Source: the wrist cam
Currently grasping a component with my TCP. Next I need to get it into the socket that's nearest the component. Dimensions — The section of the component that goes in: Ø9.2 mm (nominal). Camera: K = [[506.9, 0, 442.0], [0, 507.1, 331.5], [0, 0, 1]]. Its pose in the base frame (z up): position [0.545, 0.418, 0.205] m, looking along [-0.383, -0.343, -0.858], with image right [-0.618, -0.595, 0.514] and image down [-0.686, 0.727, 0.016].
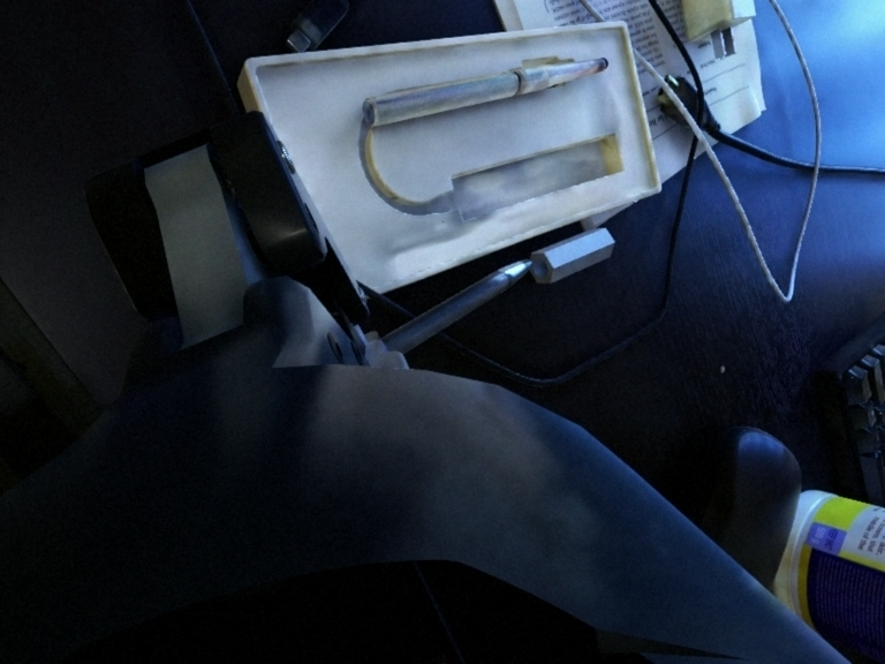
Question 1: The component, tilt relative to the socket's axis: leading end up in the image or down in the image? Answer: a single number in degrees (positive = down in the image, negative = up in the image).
-6
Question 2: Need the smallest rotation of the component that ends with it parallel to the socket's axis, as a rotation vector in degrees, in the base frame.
[-9, 4, -5]
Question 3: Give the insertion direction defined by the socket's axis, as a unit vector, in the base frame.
[-0.43, -0.90, 0.00]
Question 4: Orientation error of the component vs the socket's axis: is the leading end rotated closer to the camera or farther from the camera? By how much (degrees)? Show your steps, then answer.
Leading end at x=528, y=263
50 mm back along its center line: x=458, y=305
If it were straight, that would be at x=443, y=298
The difference has a component of 9.6 px closer to the camera
At about 1.22 px/mm, that's 9.6 / 1.22 = 7.9 mm
Its back end leans asin(7.9 / 50) = 9° that way, so its leading end points farther from the camera
Final answer: 9° farther
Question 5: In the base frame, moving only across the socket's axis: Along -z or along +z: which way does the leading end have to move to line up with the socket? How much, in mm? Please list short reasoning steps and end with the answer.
Move down in the image ≈ 4.3 mm, along [-0.89, 0.43, 0.17]
Move farther from the camera ≈ -0.9 mm, along [-0.15, 0.07, -0.99]
z: 4.3 × 0.17 + -0.9 × -0.99 = 1.6 mm
Final answer: 1.6 mm +z
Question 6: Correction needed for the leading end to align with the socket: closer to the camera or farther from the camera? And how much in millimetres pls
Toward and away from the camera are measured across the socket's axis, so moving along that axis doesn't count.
0.9 mm closer
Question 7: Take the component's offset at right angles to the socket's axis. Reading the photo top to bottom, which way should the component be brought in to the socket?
Toward the bottom
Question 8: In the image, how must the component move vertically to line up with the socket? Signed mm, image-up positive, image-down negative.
-4.3 mm
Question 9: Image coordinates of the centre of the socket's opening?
x=540, y=268
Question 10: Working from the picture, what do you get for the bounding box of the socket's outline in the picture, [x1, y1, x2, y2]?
[533, 258, 548, 278]
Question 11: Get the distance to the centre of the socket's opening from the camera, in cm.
24.6 cm
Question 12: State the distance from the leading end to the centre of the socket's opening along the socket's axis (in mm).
4.6
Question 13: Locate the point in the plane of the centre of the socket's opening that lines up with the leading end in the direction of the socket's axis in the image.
x=535, y=260
